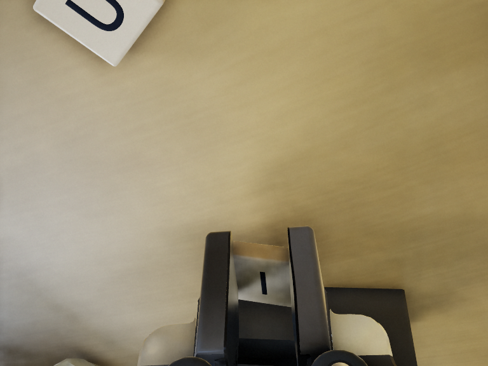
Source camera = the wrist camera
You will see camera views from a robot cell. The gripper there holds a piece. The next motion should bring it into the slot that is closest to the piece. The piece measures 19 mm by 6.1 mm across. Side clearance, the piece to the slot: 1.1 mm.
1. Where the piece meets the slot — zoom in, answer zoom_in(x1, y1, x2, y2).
zoom_in(200, 196, 370, 366)
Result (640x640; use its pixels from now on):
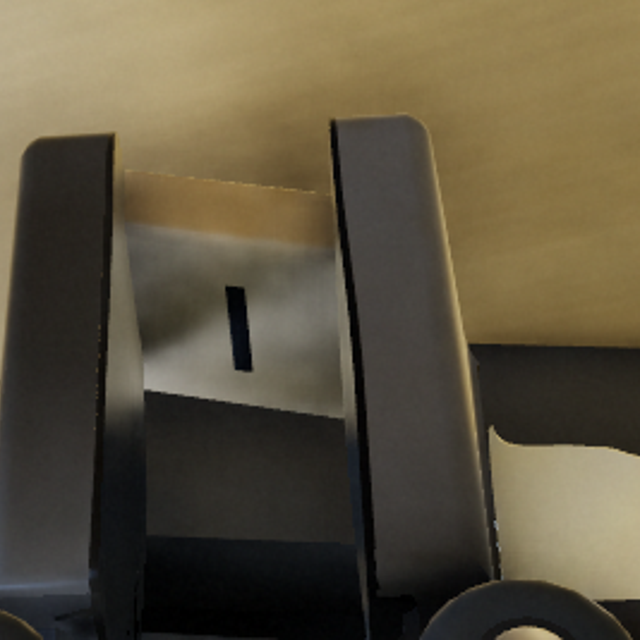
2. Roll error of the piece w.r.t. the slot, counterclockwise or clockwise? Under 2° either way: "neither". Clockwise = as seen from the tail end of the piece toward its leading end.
Clockwise
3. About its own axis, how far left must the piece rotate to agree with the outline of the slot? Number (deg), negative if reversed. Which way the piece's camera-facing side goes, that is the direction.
-8
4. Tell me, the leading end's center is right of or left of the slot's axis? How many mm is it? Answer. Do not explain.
3.6 mm right
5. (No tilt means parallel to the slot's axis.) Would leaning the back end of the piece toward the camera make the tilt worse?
No
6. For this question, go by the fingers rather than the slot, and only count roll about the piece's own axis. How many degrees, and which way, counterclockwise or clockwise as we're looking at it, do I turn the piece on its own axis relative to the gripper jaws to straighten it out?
14 degrees counterclockwise
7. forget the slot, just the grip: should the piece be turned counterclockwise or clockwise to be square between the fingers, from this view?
counterclockwise
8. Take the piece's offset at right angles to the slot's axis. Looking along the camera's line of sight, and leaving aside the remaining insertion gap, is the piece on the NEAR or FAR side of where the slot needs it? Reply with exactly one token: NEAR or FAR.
FAR
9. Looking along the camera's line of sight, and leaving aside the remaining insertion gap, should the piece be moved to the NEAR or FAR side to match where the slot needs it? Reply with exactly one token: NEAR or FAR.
NEAR
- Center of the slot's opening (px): (233, 586)
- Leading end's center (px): (255, 377)
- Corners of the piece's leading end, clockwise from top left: (146, 330), (384, 363), (372, 427), (127, 391)
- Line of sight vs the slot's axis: 29°
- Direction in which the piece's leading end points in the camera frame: [0.09, 0.77, 0.63]
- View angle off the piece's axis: 37°
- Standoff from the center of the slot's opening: 12.5 mm
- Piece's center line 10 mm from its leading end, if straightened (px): (247, 298)
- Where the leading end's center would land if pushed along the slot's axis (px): (264, 466)
